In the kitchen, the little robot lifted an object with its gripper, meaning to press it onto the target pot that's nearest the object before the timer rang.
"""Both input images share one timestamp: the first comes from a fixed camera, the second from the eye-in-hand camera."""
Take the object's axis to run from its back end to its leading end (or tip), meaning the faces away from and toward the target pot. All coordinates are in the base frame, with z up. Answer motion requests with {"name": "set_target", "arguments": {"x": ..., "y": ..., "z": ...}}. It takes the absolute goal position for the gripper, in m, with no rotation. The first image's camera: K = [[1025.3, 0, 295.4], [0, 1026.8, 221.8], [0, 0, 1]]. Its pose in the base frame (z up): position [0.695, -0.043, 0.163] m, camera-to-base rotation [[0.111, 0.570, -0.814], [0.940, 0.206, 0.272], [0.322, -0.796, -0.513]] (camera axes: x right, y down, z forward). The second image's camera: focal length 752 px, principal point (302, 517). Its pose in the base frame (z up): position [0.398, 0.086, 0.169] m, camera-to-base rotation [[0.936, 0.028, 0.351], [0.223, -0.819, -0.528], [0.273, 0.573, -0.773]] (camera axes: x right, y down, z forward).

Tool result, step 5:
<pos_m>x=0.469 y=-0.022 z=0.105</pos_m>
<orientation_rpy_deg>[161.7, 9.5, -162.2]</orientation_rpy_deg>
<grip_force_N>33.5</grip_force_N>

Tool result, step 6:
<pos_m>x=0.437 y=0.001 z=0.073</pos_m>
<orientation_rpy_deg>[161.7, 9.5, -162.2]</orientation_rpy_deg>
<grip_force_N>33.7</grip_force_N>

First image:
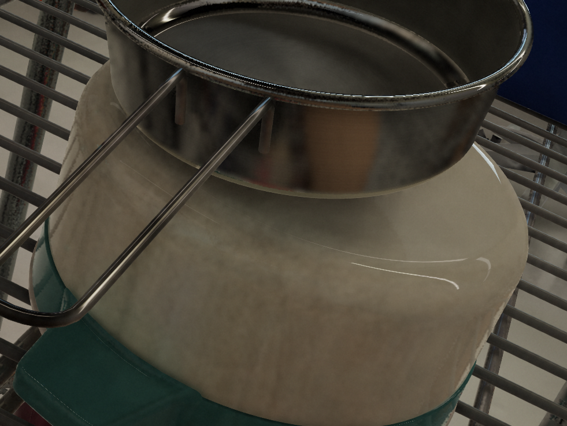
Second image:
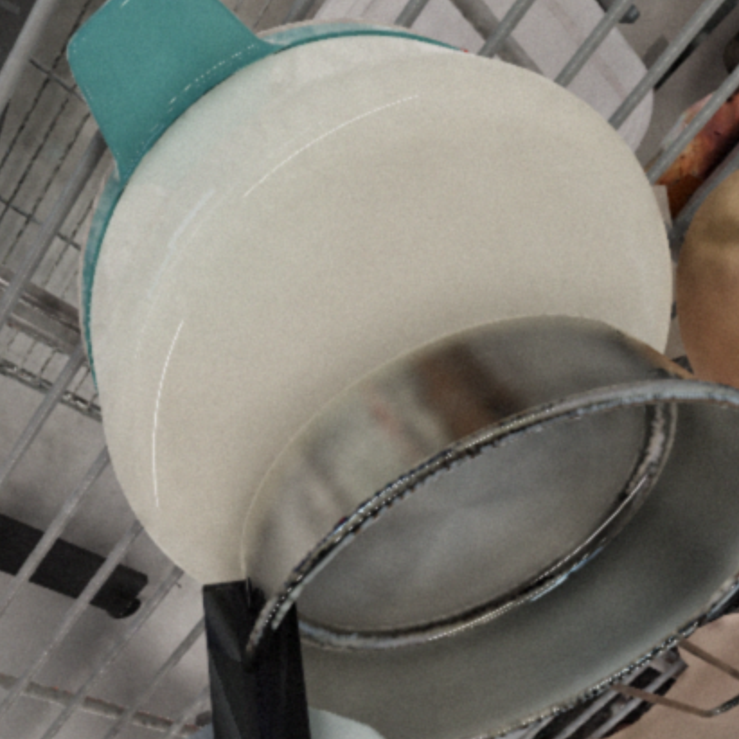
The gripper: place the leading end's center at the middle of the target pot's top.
{"name": "set_target", "arguments": {"x": 0.431, "y": 0.013, "z": 0.060}}
